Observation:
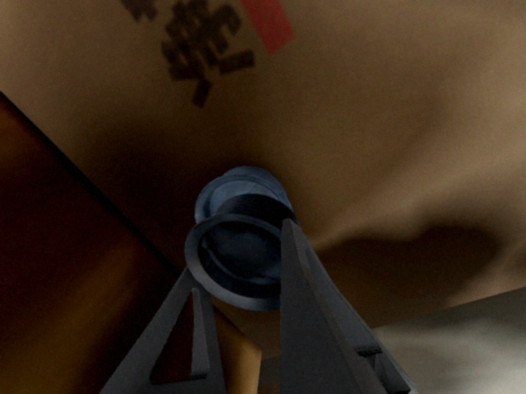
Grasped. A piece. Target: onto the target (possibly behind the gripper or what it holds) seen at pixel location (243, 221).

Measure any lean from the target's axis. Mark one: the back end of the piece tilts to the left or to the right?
left
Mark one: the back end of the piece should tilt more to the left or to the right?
right
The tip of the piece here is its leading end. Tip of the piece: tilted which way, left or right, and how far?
7° to the right
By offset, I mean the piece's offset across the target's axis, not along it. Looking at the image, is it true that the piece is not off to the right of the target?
No
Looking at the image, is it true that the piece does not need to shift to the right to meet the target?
Yes
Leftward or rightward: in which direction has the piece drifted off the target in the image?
Rightward
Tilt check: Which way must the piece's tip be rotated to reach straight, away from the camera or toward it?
The tip must be rotated 5° away from the camera.
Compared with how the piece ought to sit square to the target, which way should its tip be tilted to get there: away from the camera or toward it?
Away from the camera
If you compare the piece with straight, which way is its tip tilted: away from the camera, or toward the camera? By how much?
Toward the camera, 5 degrees
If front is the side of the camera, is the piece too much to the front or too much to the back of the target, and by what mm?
Too much to the back, 2.4 mm.
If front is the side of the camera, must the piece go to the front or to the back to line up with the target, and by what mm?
To the front, 2.4 mm.
